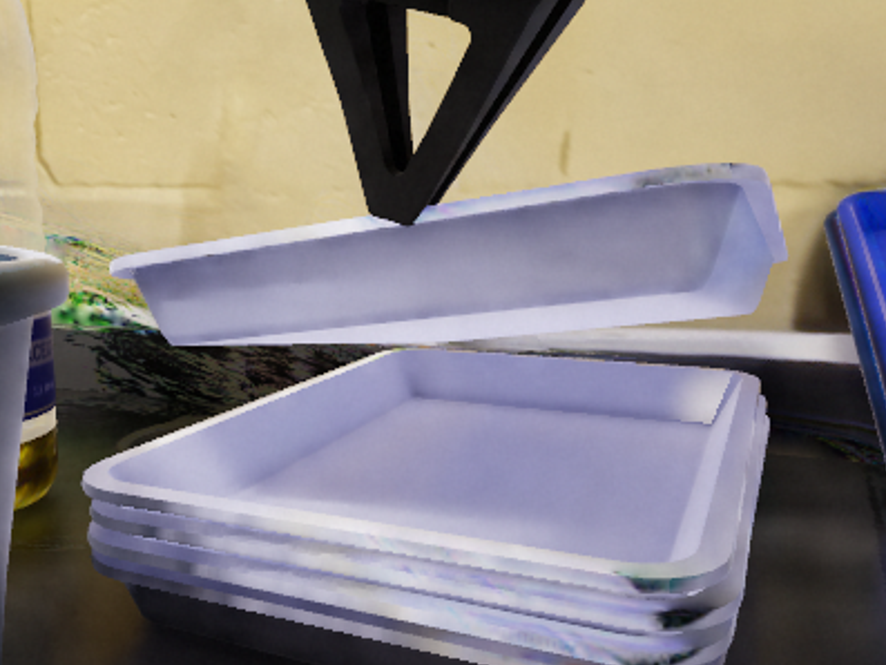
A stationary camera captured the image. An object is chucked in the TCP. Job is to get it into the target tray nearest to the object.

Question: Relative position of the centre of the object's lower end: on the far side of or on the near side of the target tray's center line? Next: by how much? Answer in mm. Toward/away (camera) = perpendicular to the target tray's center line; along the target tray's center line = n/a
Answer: Can't tell exactly from this view: probably between 3.0 mm to the far side and 20.0 mm to the far side. A closer look or another angle would help.
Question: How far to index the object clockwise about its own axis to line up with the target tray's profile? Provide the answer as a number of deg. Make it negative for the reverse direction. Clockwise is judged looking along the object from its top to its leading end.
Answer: -1
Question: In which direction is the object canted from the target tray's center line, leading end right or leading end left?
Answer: Right
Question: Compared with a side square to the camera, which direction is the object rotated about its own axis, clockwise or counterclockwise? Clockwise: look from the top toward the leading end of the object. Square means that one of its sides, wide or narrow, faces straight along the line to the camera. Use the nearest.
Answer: Clockwise
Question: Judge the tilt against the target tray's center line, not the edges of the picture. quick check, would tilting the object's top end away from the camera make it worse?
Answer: yes
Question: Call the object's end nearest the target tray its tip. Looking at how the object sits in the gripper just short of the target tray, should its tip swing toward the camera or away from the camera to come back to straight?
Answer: Its tip should swing 11° away from the camera.
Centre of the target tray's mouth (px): (483, 417)
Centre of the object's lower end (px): (517, 327)
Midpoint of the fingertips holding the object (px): (398, 215)
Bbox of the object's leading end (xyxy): [158, 290, 755, 346]
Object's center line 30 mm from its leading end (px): (511, 261)
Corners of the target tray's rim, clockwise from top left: (86, 475), (402, 349), (739, 379), (683, 582)
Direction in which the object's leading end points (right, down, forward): [0.08, 1.00, -0.03]
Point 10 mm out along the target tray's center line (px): (484, 395)
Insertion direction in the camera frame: [-0.01, 0.98, 0.17]
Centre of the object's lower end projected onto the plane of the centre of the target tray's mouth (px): (514, 415)
